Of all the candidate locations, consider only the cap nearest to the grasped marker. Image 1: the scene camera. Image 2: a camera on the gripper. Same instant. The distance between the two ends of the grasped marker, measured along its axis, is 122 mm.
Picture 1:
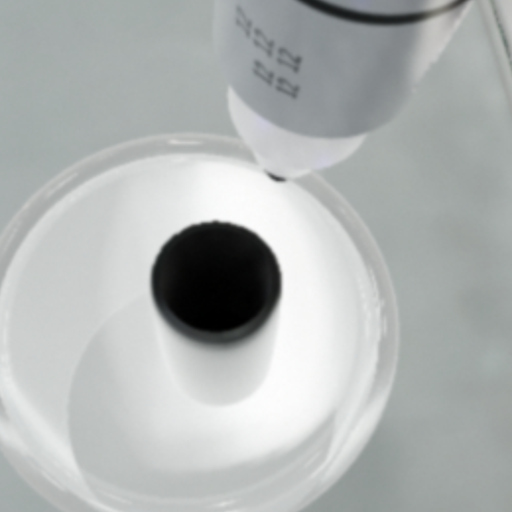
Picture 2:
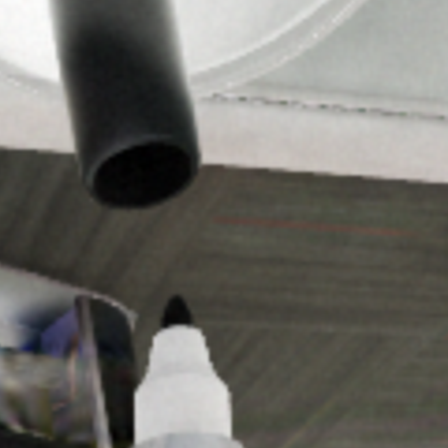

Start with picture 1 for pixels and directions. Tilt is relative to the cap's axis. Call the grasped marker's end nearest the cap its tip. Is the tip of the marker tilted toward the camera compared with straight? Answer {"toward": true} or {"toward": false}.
{"toward": false}
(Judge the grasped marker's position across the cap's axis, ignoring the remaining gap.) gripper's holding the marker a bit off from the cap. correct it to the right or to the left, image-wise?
to the left
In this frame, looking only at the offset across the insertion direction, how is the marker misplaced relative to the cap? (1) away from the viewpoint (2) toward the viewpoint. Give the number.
1
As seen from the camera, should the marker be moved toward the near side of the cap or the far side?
near
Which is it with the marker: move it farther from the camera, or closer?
Move it closer to the camera, 6.9 mm.
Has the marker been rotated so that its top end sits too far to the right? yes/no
yes
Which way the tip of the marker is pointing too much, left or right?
It points too much to the left.
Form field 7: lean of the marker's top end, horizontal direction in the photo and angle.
Right, 4°
